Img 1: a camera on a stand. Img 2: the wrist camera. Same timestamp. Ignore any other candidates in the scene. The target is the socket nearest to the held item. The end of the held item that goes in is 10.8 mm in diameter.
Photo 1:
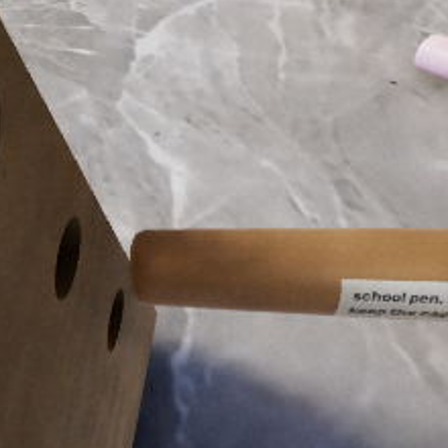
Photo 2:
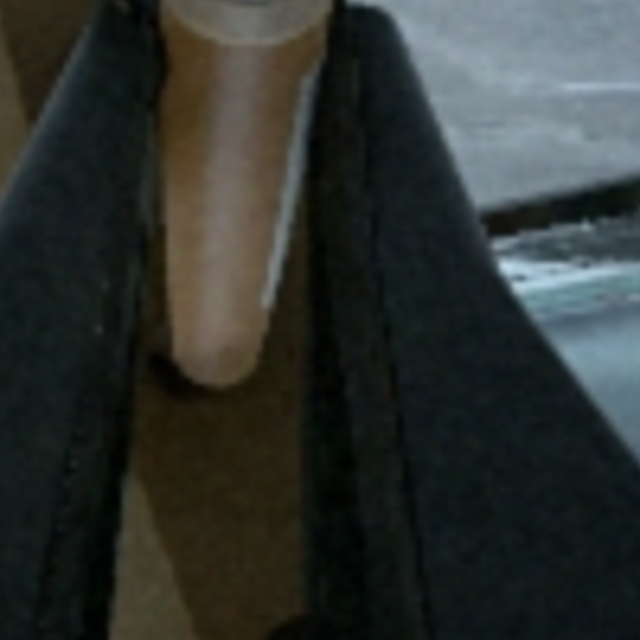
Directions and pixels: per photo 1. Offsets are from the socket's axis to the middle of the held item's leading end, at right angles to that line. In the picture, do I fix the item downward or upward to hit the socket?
Fix it downward in the picture.

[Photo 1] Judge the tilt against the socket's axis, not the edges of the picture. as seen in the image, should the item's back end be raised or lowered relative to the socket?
it should be lowered.

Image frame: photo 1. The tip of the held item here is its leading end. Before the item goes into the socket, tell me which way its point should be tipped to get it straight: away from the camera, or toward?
Away

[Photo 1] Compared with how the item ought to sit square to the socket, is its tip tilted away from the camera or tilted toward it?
Toward it

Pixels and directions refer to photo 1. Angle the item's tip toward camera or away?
away
